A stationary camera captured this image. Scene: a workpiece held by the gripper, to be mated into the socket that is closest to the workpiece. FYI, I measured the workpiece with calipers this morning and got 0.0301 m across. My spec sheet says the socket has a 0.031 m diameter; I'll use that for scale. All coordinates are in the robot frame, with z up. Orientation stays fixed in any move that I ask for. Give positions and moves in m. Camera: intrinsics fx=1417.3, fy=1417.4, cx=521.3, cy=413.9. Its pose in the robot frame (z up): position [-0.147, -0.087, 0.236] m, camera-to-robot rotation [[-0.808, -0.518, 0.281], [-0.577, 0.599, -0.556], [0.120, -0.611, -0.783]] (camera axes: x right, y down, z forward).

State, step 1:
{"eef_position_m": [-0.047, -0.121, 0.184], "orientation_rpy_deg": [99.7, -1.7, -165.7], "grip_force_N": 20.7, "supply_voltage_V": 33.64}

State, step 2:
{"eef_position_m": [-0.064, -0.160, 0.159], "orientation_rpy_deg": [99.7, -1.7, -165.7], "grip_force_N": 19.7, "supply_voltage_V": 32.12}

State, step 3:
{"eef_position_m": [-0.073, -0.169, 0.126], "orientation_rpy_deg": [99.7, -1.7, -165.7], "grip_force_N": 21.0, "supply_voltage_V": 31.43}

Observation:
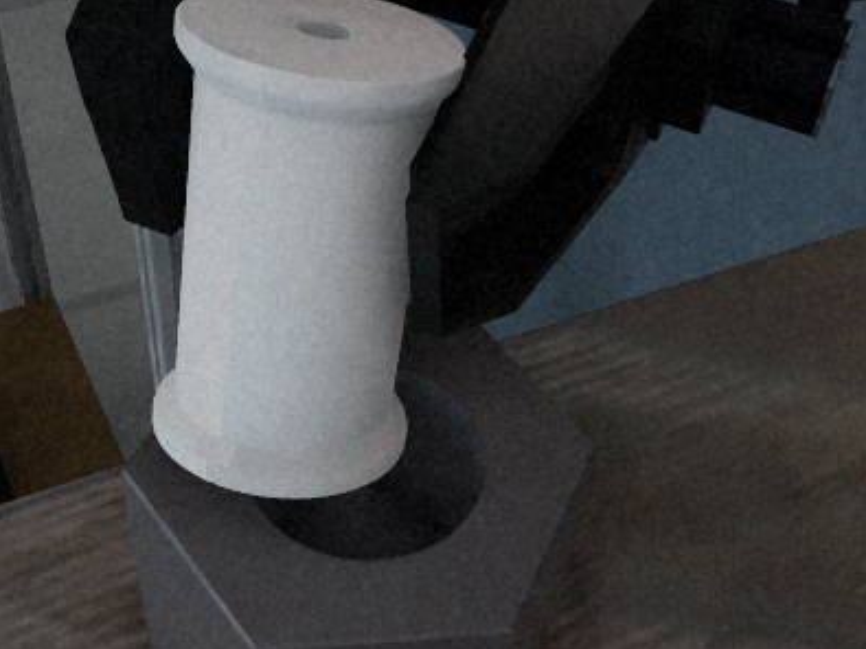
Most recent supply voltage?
31.43 V

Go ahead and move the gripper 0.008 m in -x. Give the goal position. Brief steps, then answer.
Now at [-0.073, -0.169, 0.126]
Move by [-0.008, 0.000, 0.000]
x: -0.073 - 0.008 = -0.081
y: -0.169 + 0.000 = -0.169
z: 0.126 + 0.000 = 0.126
Final answer: [-0.081, -0.169, 0.126]

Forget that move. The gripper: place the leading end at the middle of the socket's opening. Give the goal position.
[-0.079, -0.178, 0.116]
